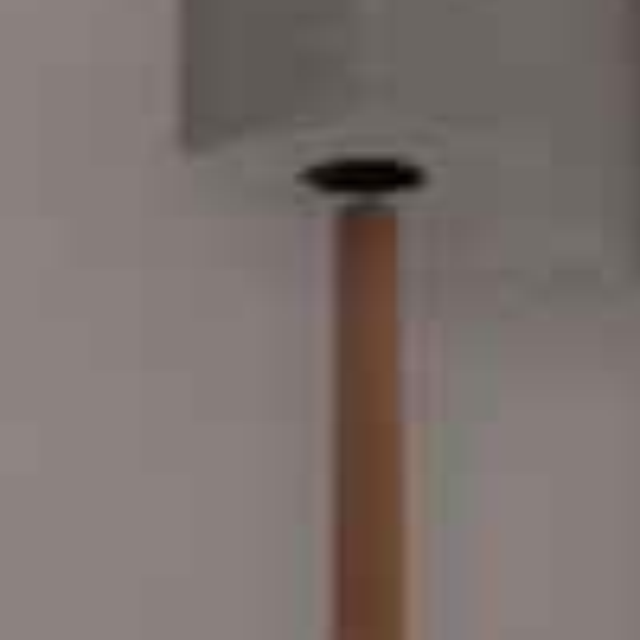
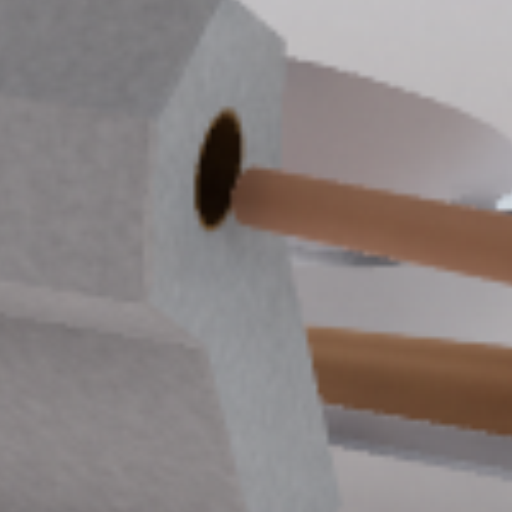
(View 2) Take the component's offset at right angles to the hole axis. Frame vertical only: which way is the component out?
Toward the bottom
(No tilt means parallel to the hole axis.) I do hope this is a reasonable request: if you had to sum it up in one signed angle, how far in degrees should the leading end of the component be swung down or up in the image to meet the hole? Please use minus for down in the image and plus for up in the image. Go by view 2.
-2°
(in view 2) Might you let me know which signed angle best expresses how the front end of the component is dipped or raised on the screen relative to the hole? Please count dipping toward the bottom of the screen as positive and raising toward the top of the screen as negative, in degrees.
-2°
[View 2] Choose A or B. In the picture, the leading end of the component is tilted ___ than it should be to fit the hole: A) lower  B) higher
B
